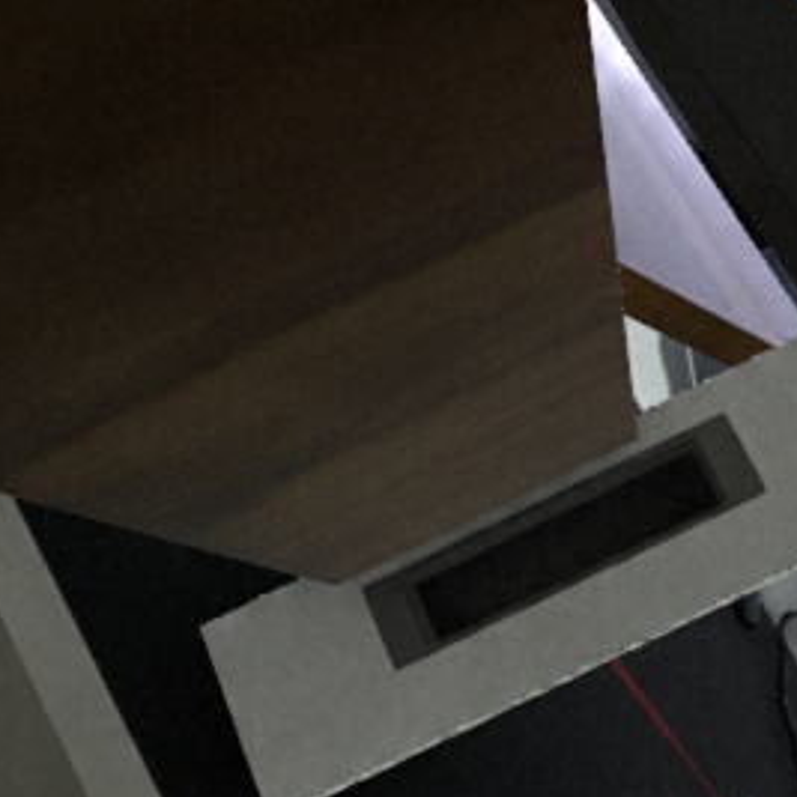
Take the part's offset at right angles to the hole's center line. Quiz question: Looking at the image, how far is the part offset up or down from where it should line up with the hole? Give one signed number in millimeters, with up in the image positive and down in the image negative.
+10 mm
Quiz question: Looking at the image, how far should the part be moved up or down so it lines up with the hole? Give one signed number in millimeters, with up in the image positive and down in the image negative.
-10 mm
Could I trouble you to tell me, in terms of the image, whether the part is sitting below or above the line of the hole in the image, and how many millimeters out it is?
Above, 10 mm
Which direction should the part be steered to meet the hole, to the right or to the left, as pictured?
It should be steered to the right.
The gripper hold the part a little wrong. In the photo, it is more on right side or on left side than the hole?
Left side
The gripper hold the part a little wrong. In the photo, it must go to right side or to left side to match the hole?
Right side
